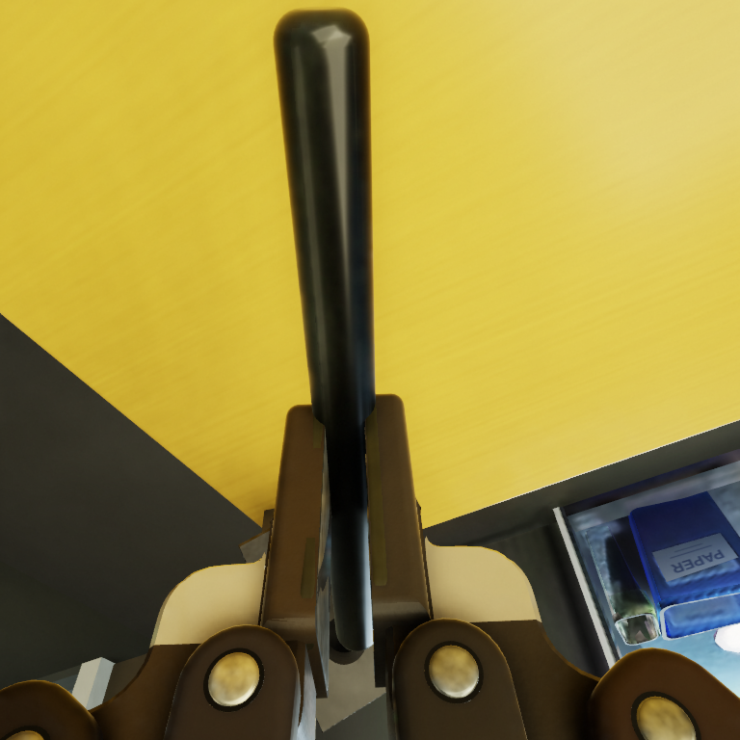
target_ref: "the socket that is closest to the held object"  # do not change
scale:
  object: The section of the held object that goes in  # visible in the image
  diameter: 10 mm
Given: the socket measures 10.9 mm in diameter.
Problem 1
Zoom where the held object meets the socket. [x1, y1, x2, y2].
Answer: [190, 470, 460, 740]
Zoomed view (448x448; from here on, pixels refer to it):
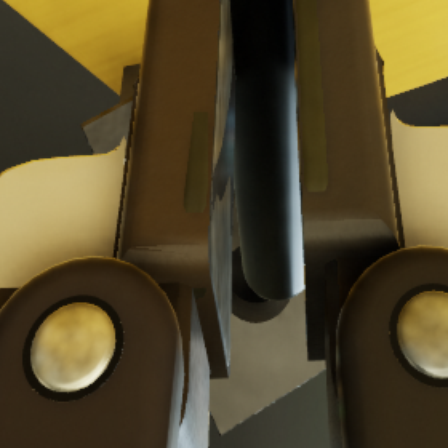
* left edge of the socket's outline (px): x=219, y=281
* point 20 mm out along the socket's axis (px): x=256, y=305
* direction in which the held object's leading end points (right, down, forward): [0.02, 0.80, 0.60]
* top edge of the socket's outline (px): x=257, y=241
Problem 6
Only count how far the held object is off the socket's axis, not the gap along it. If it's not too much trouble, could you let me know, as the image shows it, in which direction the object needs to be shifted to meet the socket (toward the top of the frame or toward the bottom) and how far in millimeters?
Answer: Toward the bottom of the frame, 2 mm
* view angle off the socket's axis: 7.8°
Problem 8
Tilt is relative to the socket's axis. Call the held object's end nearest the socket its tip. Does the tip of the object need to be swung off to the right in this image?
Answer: No.
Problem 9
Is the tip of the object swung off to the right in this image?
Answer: Yes.
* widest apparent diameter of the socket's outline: 82 px
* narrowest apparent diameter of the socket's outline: 74 px
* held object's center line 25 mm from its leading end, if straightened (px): x=283, y=304
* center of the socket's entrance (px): x=256, y=281
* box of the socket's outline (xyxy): [219, 241, 293, 322]
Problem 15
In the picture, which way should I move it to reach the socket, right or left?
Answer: left
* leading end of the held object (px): x=278, y=273
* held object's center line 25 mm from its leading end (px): x=272, y=172
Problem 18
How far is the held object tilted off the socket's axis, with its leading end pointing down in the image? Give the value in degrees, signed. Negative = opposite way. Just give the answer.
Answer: 34.6
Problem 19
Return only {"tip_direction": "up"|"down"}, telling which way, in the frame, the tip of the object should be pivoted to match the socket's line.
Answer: {"tip_direction": "up"}
